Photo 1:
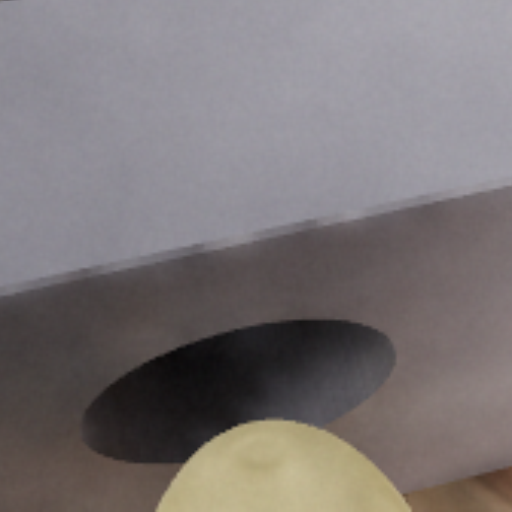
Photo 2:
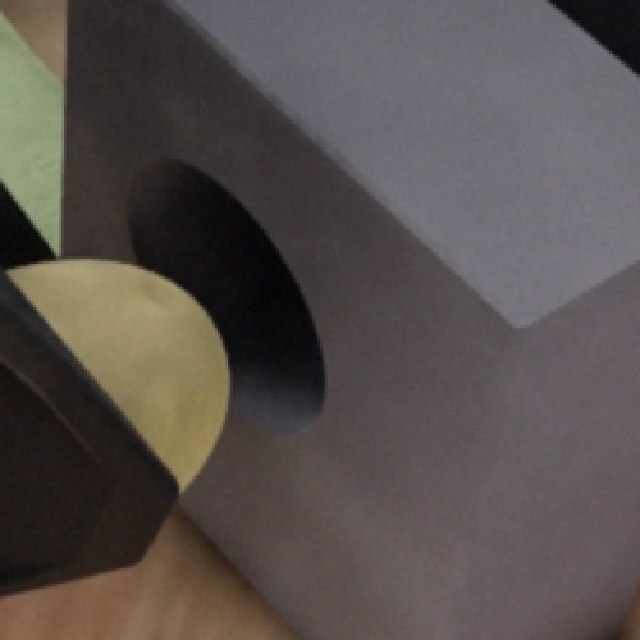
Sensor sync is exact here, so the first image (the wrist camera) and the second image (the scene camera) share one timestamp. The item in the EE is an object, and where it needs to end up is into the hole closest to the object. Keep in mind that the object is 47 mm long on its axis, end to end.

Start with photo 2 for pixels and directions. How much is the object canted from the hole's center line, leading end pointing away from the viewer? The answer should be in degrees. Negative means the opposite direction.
+3

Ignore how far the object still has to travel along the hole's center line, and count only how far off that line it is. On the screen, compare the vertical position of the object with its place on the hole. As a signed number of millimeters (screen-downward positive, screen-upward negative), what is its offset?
+2.4 mm

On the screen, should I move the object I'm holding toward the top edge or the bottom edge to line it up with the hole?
top

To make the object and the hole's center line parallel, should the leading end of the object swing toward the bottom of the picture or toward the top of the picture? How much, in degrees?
Up, 1°

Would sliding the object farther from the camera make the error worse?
Yes

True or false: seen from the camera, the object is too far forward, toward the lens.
False
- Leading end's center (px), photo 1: (248, 432)
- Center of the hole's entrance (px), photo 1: (241, 396)
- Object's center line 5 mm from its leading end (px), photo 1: (258, 476)
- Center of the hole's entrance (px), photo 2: (222, 297)
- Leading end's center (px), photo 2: (204, 331)
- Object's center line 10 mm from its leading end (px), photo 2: (133, 367)
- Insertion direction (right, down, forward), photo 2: [0.78, -0.43, 0.45]
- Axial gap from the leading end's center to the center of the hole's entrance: 2.5 mm
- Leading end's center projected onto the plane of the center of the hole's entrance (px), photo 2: (221, 321)
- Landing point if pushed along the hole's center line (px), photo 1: (244, 410)

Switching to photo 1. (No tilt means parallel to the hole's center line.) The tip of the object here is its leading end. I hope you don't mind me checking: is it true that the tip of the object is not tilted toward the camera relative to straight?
Yes
